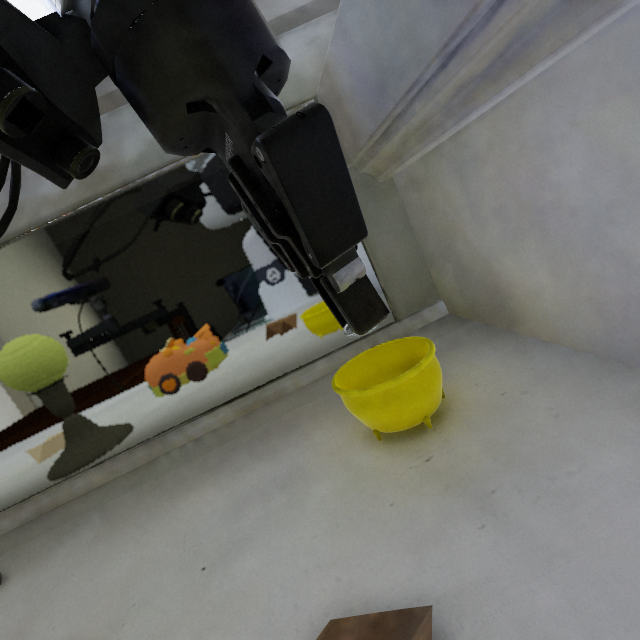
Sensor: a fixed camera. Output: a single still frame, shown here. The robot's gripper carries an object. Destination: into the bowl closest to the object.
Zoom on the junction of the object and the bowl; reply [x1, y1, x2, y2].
[320, 240, 510, 430]
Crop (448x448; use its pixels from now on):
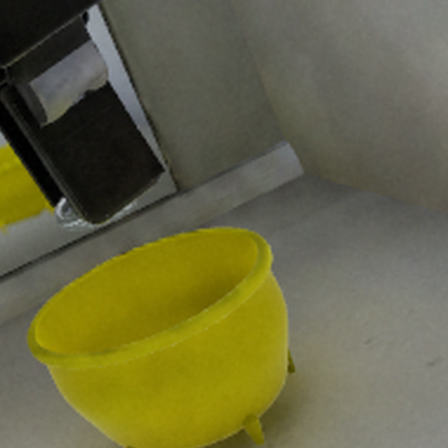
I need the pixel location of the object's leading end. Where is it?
[99, 218]
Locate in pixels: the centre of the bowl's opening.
[142, 287]
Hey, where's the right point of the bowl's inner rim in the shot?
[252, 239]
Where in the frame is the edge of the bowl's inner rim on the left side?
[35, 333]
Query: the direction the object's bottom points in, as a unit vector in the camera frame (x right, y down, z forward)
[0.32, 0.93, 0.18]
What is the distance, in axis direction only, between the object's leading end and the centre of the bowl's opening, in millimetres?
16.3
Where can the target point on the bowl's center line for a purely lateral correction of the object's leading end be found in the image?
[114, 225]
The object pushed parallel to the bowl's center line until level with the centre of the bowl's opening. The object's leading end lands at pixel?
[126, 277]
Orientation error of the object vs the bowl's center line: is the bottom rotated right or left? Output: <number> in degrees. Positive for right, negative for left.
-6
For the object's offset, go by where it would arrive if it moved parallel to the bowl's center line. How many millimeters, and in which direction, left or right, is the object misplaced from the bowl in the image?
2.5 mm, left
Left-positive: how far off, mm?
2.5 mm
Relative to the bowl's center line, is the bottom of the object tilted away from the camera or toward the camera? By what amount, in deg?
1° toward
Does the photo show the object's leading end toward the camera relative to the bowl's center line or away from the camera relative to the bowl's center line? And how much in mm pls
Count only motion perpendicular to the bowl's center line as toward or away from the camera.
10.4 mm away
